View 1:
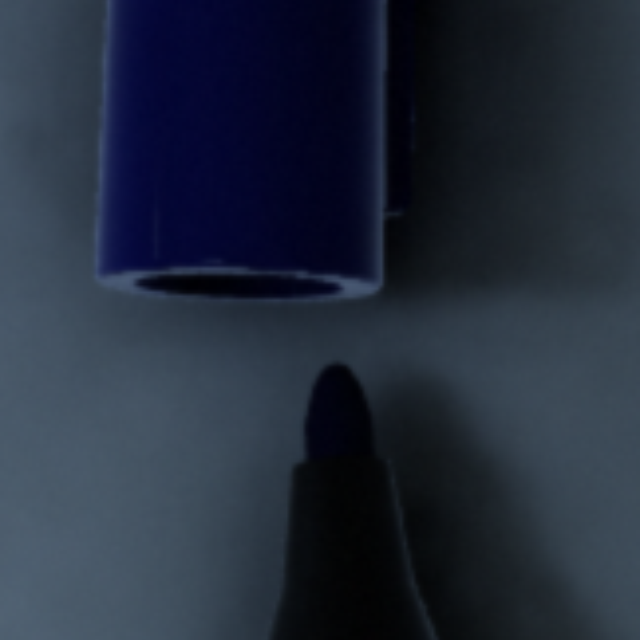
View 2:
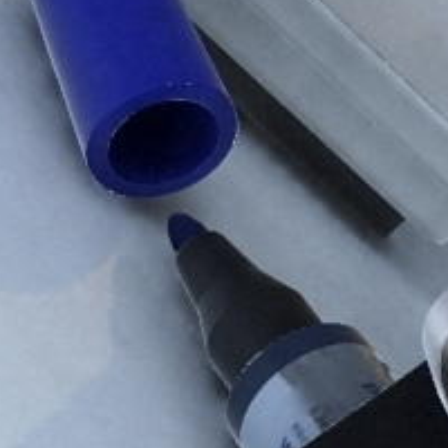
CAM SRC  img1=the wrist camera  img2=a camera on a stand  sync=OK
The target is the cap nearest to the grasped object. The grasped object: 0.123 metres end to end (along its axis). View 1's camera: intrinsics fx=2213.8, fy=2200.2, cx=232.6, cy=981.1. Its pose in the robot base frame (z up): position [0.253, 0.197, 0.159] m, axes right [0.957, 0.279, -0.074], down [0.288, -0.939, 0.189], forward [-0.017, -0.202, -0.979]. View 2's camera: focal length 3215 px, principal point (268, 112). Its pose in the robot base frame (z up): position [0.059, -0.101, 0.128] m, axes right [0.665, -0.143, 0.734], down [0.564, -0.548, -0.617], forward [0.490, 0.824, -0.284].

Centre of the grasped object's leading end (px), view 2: (173, 216)
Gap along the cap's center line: 4.2 mm
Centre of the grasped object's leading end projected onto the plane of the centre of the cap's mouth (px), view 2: (163, 191)
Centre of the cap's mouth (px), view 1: (238, 285)
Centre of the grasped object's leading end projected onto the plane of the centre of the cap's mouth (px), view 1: (337, 297)
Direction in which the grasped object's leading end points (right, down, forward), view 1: [-0.05, -1.00, -0.02]
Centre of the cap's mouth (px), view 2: (163, 142)

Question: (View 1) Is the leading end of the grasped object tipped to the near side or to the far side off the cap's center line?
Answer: Far side

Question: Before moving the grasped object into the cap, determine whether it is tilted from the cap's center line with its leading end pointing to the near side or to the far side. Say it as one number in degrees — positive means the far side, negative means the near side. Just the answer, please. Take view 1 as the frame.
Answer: 10

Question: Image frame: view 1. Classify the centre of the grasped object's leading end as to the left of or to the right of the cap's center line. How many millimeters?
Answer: Right, 6.5 mm

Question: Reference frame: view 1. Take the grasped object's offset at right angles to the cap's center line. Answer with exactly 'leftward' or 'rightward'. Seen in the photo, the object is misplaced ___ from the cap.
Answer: rightward
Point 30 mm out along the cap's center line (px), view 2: (240, 326)
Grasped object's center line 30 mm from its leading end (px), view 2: (295, 381)
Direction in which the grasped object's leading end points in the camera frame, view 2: [-0.48, -0.60, 0.65]
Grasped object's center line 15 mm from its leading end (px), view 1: (346, 584)
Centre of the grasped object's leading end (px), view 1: (335, 362)

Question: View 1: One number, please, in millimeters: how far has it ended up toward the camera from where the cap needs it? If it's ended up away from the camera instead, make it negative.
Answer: -5.1 mm

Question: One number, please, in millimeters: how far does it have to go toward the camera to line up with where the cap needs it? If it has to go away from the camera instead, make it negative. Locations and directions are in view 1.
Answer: +5.1 mm
